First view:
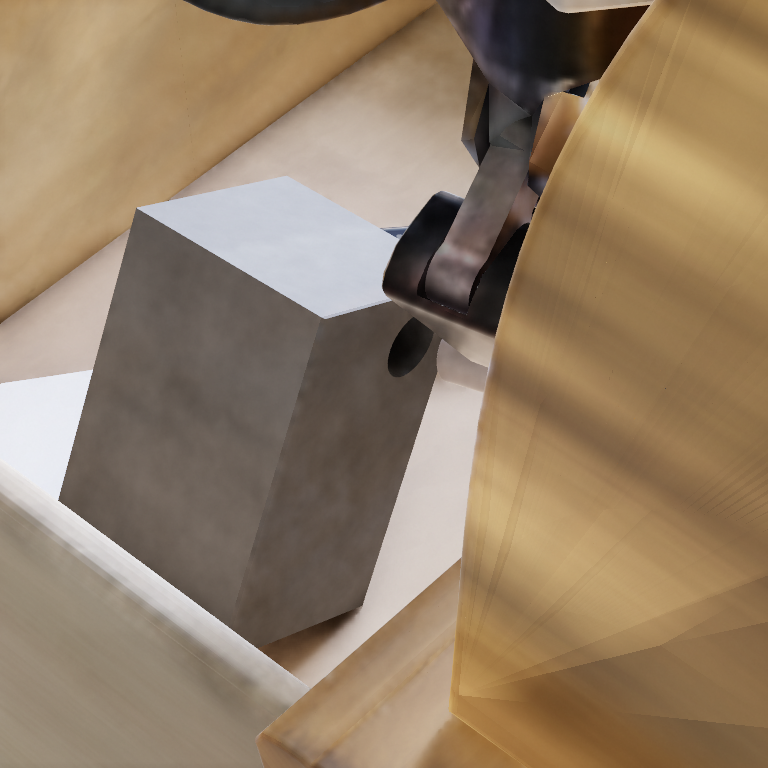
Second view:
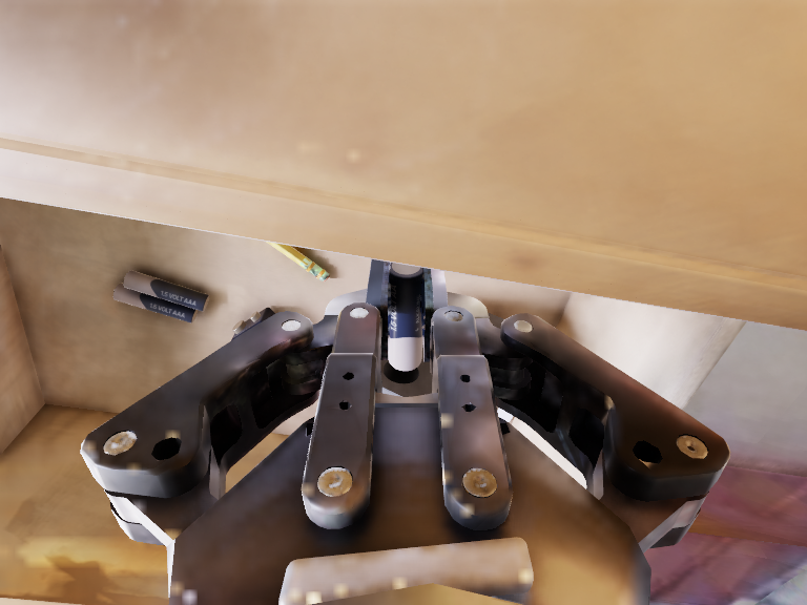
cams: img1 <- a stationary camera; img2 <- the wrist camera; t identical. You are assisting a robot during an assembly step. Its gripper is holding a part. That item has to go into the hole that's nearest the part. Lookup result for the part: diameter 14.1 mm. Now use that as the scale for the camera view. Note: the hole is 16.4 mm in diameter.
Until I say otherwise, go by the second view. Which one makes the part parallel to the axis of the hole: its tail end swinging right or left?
right

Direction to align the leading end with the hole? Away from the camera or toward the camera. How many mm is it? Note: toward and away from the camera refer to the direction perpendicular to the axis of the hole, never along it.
away, 6.1 mm

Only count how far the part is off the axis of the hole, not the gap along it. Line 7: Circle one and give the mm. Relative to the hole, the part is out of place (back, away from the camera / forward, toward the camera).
Forward, toward the camera, 6.1 mm

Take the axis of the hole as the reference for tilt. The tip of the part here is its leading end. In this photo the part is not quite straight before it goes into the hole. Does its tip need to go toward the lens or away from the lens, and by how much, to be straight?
Toward the lens, 10°

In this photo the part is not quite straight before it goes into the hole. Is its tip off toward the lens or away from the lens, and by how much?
Away from the lens, 10°

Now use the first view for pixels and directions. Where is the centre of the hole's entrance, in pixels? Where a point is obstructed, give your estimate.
(411,344)

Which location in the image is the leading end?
(448,348)

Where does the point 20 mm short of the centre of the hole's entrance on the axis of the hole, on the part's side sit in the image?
(480,385)

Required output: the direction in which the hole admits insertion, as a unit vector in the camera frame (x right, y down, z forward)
[-0.76, -0.45, 0.46]

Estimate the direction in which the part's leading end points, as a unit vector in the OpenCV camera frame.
[-0.83, -0.26, 0.50]

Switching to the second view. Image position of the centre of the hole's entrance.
(401,371)

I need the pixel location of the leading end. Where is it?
(405,360)

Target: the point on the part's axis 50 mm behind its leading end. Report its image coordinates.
(406,266)

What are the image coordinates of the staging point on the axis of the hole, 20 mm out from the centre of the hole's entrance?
(407,335)

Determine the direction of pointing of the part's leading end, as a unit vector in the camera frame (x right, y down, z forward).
[-0.01, 0.75, 0.66]

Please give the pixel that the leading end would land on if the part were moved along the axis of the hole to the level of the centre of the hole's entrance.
(401,380)

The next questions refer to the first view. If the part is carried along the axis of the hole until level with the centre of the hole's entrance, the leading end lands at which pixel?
(409,326)

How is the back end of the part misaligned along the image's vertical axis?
Tilted up
